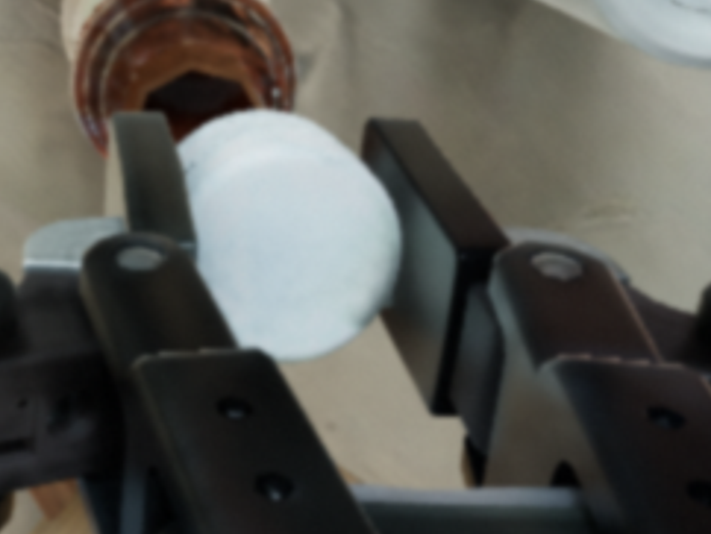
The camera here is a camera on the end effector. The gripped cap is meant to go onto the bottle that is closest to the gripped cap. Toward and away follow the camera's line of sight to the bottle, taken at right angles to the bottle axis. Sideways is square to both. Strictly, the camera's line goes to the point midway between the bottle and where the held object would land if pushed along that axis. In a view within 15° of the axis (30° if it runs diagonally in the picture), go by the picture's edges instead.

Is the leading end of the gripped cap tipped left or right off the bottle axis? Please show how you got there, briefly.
Leading end at (257, 215)
20 mm back along its center line: (290, 260)
If it were straight, that would be at (278, 270)
The difference has a component of 14.8 px right
At about 8.36 px/mm, that's 14.8 / 8.36 = 1.8 mm
Its rear end leans asin(1.8 / 20) = 5° that way, so its leading end points left
Answer: Left

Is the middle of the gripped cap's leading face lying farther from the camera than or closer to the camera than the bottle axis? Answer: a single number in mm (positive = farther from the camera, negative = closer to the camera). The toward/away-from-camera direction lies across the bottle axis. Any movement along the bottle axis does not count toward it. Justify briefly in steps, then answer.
Leading end at (257, 215), bottle at (198, 132)
Gap along the axis ≈ 35.9 mm
Pushed straight on, it lands at (229, 142)
Its miss has a component of 18.3 px farther from the camera
Scale that way ≈ 5.88 px/mm
Offset = 18.3 / 5.88 = 3.1 mm
Answer: 3.1

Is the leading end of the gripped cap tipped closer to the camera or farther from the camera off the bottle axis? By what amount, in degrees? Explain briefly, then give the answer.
Leading end at (257, 215)
20 mm back along its center line: (290, 260)
If it were straight, that would be at (278, 270)
The difference has a component of 5.9 px closer to the camera
At about 7.83 px/mm, that's 5.9 / 7.83 = 0.8 mm
Its rear end leans asin(0.8 / 20) = 2° that way, so its leading end points farther from the camera
Answer: Farther, 2°
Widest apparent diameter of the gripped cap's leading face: 218 px
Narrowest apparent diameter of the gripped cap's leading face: 209 px
